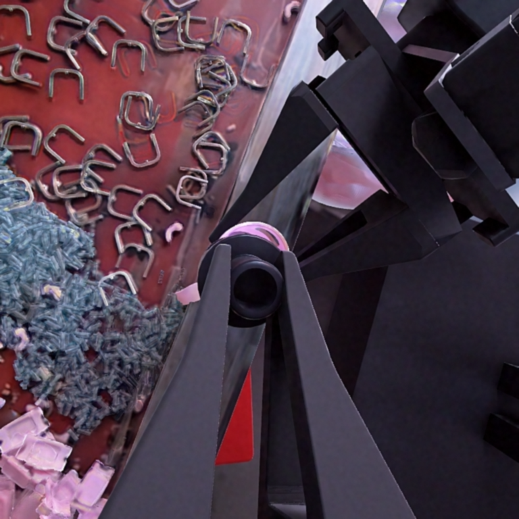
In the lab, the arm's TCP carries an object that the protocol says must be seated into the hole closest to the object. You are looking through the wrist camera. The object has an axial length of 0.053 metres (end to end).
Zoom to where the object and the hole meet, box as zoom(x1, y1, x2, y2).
zoom(140, 170, 330, 360)
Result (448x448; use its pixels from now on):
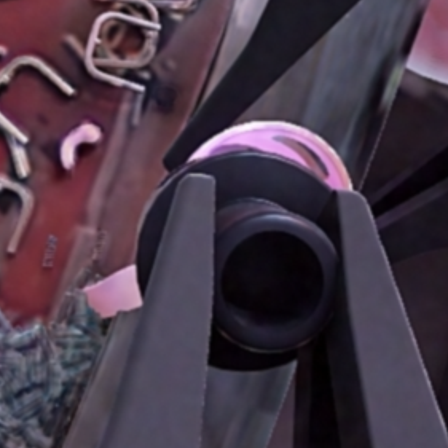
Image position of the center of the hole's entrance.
[267, 210]
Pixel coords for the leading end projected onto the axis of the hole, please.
[283, 213]
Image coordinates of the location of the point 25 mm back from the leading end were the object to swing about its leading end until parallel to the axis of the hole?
[244, 254]
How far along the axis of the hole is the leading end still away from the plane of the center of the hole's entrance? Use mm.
Unclear when looking along the axis: roughly 12 to 31 mm. A side view would settle it.
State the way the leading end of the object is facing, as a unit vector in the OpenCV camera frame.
[-0.14, -0.04, 0.99]
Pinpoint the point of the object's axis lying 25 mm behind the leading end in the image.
[243, 257]
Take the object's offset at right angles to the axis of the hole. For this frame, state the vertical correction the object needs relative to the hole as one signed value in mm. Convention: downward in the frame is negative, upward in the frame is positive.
+5 mm
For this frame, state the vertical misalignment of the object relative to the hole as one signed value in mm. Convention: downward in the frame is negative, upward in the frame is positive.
-5 mm
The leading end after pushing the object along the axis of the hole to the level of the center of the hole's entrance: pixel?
[216, 237]
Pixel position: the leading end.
[226, 243]
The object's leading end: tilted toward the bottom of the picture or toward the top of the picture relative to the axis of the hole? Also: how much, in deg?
1 degree up
